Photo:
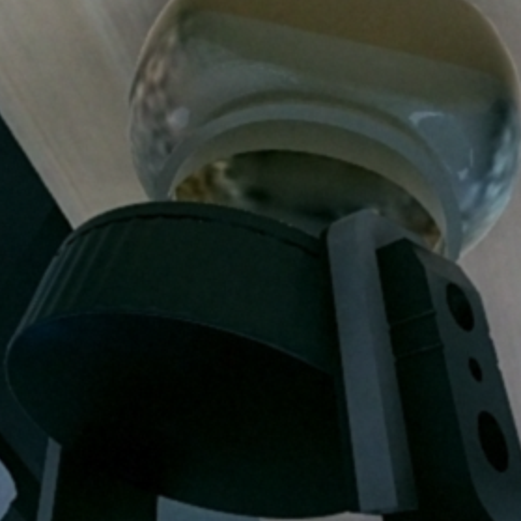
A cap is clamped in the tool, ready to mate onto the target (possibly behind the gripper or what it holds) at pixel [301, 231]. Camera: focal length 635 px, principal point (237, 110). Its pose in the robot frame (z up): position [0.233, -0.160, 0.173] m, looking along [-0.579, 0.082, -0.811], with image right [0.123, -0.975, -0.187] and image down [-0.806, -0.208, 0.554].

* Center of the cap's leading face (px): (221, 323)
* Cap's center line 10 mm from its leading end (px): (208, 375)
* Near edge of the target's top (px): (331, 106)
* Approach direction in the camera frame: [0.19, -0.55, 0.81]
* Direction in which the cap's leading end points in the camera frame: [0.21, -0.62, 0.76]
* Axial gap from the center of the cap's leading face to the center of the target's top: 22 mm
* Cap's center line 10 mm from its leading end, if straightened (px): (209, 373)
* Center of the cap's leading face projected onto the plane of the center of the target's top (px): (243, 235)

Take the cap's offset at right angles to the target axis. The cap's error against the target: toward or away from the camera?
Away

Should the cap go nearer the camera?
Yes

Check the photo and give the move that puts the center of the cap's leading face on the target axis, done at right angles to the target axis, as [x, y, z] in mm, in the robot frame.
[4.9, -11.4, 0.0]

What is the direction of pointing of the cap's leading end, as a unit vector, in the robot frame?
[0.08, -0.02, -1.00]

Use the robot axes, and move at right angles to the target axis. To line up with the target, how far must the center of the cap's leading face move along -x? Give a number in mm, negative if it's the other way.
-5

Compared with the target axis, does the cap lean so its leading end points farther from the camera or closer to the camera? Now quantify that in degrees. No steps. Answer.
5° closer

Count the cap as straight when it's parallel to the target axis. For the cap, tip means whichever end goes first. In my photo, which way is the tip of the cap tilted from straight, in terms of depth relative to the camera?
Toward the camera

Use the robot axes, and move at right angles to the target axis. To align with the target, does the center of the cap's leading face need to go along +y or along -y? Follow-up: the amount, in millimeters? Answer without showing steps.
11 mm -y

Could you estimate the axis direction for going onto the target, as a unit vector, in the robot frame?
[0.00, 0.00, -1.00]
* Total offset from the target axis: 12 mm
